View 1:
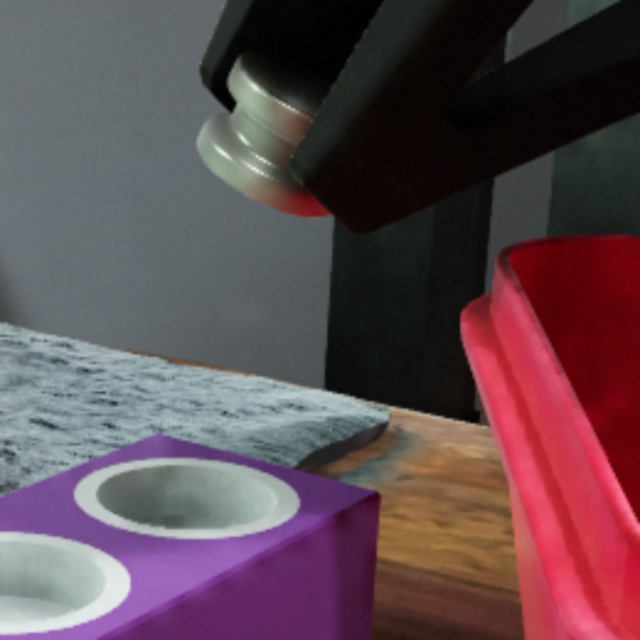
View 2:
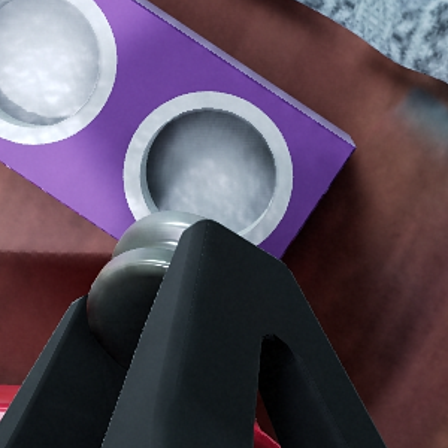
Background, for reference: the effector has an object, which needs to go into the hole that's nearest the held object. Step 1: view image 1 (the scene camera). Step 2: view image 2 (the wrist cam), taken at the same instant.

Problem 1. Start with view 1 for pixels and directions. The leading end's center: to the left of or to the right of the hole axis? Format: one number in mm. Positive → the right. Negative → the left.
7.2

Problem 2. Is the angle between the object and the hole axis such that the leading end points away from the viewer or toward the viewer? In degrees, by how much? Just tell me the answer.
Away, 11°

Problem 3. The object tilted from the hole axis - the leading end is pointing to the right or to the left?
Left

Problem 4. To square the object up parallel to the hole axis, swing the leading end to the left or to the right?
Right
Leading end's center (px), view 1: (265, 176)
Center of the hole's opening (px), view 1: (186, 496)
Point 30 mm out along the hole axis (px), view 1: (196, 240)
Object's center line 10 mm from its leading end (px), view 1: (307, 96)
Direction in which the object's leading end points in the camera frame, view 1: [-0.39, 0.79, 0.48]
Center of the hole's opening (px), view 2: (207, 176)
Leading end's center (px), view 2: (184, 270)
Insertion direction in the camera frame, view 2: [0.06, -0.07, 1.00]
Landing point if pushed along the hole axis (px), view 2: (212, 223)
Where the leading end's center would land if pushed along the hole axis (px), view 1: (249, 497)

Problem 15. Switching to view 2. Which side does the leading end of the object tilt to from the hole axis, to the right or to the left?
Right
